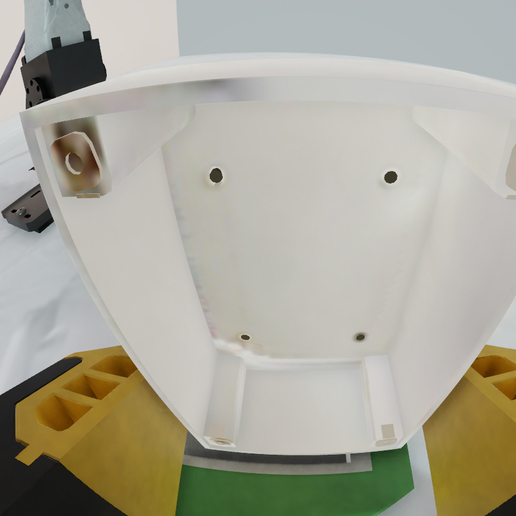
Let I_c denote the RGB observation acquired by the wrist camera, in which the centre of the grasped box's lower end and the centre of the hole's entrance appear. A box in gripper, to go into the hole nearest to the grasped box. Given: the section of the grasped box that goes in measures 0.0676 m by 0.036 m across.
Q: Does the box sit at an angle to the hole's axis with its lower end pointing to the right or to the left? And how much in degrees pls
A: Right, 1°
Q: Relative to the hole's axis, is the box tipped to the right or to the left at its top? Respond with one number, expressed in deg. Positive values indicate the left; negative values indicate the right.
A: 1
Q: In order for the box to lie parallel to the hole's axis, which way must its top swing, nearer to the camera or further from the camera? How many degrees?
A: Further, 1°
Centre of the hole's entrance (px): (258, 418)
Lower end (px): (303, 409)
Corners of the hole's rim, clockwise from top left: (184, 371), (343, 377), (350, 462), (167, 451)
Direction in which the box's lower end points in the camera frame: [-0.01, 0.82, 0.57]
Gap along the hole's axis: 12.2 mm
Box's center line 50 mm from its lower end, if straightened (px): (304, 336)
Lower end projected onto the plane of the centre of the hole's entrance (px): (302, 419)
